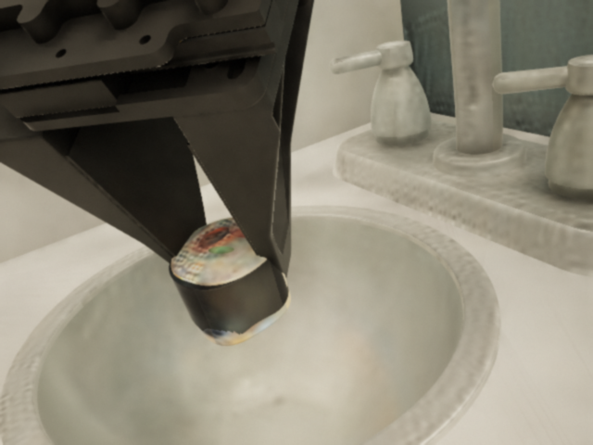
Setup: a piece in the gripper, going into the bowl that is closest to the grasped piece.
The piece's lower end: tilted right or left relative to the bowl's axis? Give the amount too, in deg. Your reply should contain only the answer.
Right, 4 degrees
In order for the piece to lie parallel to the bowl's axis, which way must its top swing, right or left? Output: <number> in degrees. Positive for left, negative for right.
-4
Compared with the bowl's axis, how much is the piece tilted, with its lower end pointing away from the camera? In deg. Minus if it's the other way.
+6
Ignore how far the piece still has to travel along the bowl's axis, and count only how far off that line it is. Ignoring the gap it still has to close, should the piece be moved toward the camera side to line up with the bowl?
No
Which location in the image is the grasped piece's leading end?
(242, 309)
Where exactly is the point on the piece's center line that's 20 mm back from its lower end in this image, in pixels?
(224, 261)
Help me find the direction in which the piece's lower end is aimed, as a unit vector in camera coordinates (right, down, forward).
[0.22, 0.81, 0.54]
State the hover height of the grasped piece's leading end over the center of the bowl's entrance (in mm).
4.8 mm
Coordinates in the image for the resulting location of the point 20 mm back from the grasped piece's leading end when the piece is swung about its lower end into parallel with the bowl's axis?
(228, 256)
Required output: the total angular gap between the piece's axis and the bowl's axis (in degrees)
8 degrees
